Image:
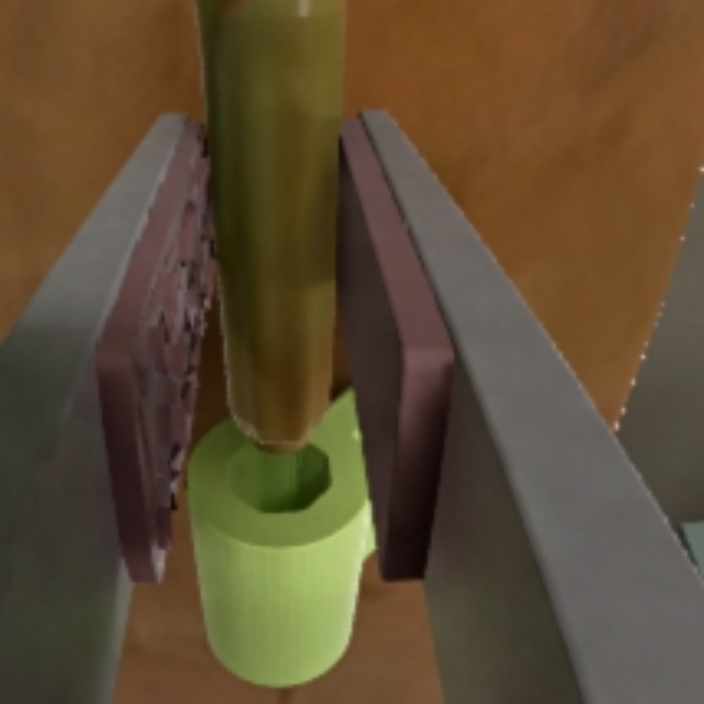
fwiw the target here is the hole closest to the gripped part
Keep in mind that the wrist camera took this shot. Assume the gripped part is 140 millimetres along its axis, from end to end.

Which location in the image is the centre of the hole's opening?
(279, 472)

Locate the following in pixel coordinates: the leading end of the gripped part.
(279, 436)

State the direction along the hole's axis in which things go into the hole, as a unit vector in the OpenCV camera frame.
[0.02, 0.83, 0.55]

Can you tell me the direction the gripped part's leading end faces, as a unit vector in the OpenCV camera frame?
[0.04, 0.82, 0.57]

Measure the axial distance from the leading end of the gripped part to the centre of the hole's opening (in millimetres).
6.8

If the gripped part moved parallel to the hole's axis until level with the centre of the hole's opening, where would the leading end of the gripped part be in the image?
(279, 464)

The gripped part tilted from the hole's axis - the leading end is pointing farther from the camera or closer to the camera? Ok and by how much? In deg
1 degree farther

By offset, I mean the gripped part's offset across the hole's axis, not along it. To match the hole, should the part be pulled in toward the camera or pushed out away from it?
Pulled in

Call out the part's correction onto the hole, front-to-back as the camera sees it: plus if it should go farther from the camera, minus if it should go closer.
-1.6 mm

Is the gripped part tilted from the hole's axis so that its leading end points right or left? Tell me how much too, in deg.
1 degree right
